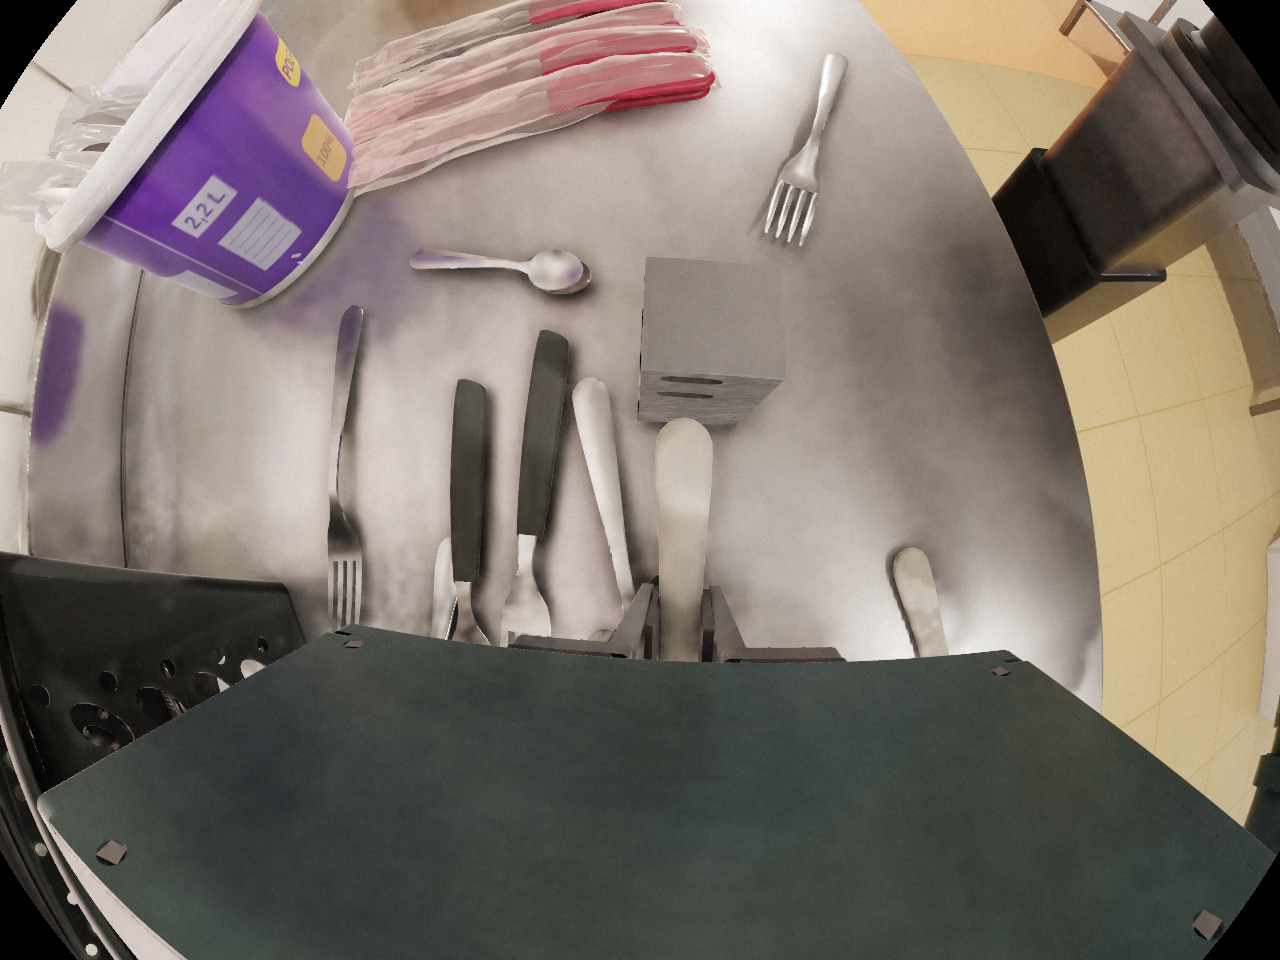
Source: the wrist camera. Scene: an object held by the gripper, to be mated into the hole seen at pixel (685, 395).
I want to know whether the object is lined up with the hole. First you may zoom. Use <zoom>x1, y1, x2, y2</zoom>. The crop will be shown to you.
<zoom>500, 250, 850, 600</zoom>
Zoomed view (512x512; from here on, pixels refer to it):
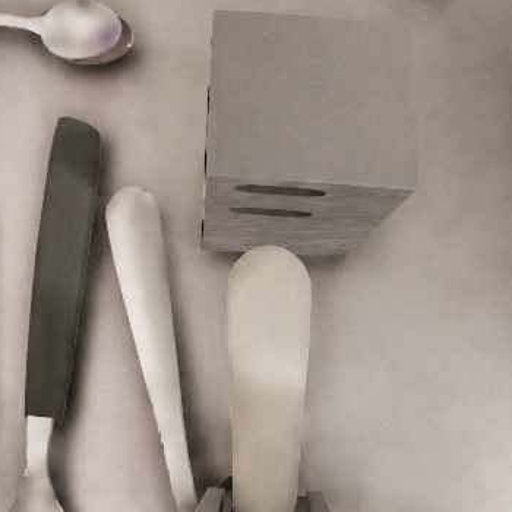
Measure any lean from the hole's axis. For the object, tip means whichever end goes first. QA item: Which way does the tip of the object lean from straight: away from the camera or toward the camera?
The tip leans 3° toward the camera.
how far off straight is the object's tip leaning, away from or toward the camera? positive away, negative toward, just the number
-3°
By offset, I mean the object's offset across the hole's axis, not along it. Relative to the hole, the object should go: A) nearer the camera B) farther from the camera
B
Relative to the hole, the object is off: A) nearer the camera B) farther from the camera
A
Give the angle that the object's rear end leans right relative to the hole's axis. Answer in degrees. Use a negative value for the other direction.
+1
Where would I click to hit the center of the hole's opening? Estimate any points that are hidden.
(270, 212)
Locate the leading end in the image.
(270, 245)
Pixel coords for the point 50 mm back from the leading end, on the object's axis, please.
(265, 462)
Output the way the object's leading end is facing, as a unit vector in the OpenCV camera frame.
[0.02, -1.00, 0.03]
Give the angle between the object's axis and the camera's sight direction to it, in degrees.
81 deg
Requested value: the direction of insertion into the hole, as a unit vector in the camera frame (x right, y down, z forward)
[0.04, -1.00, 0.09]
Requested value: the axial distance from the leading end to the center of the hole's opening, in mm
10 mm
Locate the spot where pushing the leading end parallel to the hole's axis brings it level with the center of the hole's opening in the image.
(271, 204)
